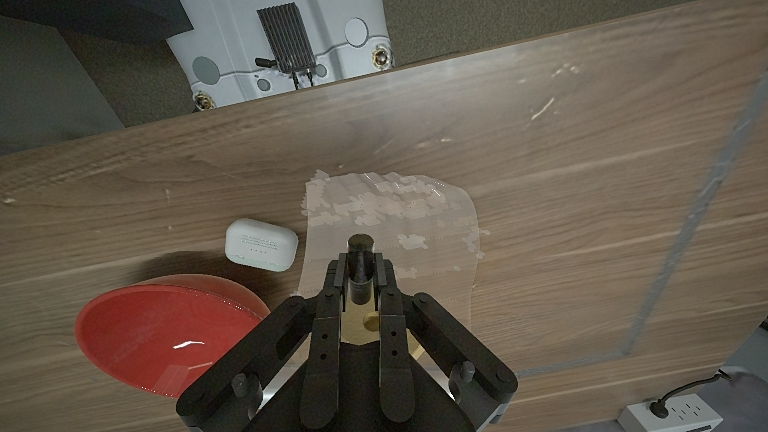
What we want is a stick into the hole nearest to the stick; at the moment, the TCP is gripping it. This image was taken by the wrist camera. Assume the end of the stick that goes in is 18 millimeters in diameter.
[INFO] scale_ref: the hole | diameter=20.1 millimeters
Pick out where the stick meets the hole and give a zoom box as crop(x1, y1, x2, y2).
crop(280, 220, 410, 350)
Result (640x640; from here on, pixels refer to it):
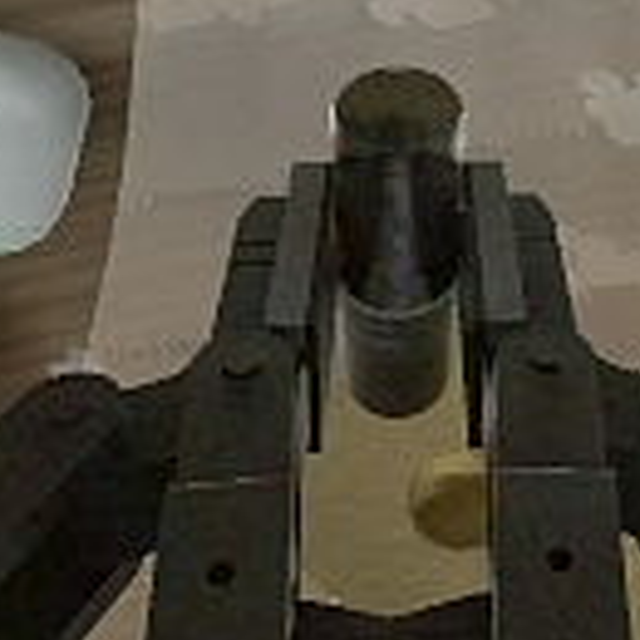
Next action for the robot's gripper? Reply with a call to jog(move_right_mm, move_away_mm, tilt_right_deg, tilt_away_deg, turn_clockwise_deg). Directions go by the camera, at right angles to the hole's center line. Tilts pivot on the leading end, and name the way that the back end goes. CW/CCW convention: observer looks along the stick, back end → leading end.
jog(12.6, 0.5, 1, 9, 0)
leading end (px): [397, 374]
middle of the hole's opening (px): [461, 499]
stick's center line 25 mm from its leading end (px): [397, 278]
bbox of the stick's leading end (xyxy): [343, 329, 450, 422]
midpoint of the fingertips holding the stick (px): [398, 238]
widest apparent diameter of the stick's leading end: 107 px
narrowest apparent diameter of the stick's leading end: 92 px
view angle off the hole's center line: 38 degrees
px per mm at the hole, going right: 5.4
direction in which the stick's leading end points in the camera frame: [-0.06, 0.80, 0.59]
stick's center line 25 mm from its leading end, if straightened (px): [401, 260]
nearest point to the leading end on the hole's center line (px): [471, 374]
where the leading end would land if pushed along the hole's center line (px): [393, 500]
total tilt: 9 degrees
